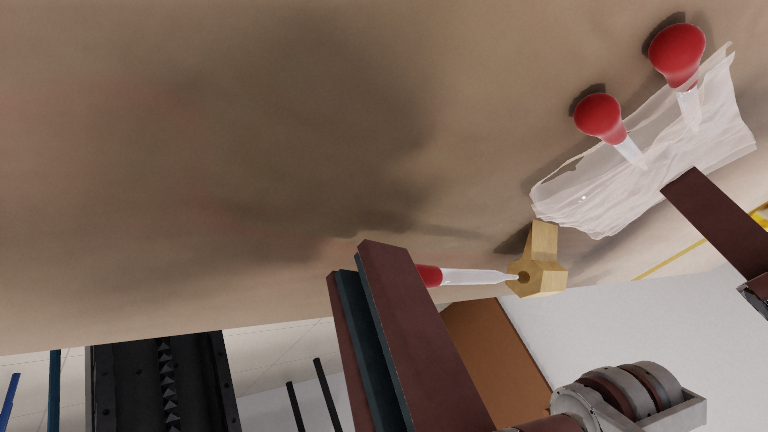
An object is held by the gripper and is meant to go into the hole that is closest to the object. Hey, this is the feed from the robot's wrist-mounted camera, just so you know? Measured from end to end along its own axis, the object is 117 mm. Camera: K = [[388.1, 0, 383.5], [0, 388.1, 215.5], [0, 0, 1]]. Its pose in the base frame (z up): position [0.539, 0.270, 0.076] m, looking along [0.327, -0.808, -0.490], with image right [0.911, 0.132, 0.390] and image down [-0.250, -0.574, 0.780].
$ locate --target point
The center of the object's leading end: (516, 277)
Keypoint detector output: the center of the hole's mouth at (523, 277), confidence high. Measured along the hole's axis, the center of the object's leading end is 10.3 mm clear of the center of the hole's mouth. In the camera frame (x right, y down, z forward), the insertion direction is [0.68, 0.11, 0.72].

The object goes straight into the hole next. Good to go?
Yes. It's lined up and straight, so guide it straight in.
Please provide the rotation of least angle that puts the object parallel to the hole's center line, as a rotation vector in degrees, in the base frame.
[0, 0, 0]
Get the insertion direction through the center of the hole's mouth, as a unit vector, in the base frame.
[0.83, -0.56, 0.00]
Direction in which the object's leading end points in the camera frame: [0.68, 0.12, 0.72]
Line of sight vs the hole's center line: 23°
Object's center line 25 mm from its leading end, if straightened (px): (495, 277)
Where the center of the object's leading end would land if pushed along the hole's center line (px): (524, 277)
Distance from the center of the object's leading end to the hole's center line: 0.5 mm
